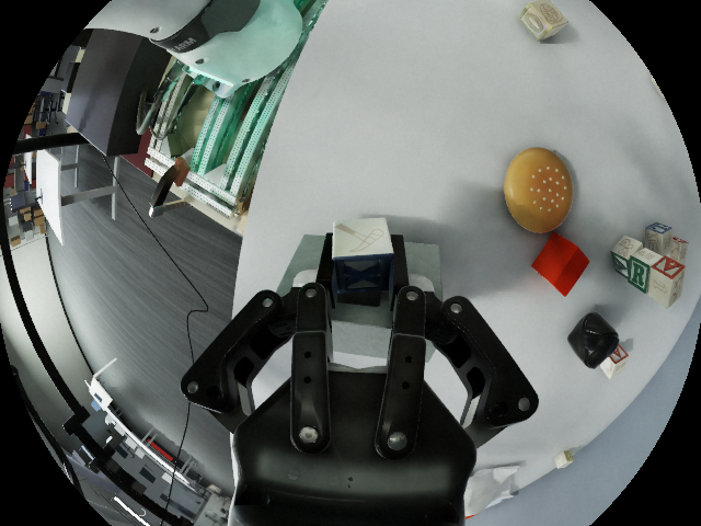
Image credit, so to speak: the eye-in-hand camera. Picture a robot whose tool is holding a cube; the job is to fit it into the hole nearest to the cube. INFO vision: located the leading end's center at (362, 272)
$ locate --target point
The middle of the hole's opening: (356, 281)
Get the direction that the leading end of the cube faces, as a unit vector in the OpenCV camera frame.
[0.05, 0.69, 0.72]

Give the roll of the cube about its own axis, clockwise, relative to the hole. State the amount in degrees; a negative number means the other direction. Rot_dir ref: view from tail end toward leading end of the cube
-13.1

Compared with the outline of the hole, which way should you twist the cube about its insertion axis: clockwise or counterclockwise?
Twist it clockwise.

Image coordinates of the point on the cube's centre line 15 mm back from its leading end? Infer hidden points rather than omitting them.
(362, 254)

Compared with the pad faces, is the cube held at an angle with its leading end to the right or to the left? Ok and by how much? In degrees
right, 0.8 degrees

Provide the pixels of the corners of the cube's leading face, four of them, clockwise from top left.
(337, 256), (383, 253), (390, 291), (337, 294)

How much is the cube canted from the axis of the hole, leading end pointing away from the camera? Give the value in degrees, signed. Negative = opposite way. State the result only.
+0.3

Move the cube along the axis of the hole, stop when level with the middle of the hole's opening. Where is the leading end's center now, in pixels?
(362, 274)

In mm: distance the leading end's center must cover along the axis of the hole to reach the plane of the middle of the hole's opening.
1.9 mm

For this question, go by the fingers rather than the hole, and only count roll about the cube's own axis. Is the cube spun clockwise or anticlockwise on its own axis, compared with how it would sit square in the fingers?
anticlockwise

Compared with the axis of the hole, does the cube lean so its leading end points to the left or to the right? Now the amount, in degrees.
left, 0.6 degrees

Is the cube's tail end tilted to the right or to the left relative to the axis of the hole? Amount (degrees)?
right, 0.6 degrees

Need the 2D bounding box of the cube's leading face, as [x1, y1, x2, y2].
[337, 253, 390, 294]

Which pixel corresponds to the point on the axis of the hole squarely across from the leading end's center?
(355, 279)

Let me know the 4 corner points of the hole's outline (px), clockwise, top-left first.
(336, 260), (385, 264), (379, 307), (323, 300)

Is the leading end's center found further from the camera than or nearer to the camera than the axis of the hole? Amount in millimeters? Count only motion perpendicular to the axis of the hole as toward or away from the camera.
further, 5.1 mm

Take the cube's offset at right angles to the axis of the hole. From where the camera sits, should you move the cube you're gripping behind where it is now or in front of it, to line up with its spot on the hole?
In front

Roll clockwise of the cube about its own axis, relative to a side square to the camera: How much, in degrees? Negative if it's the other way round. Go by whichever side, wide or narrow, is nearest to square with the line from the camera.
-2.8

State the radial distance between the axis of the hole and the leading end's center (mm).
6.6 mm
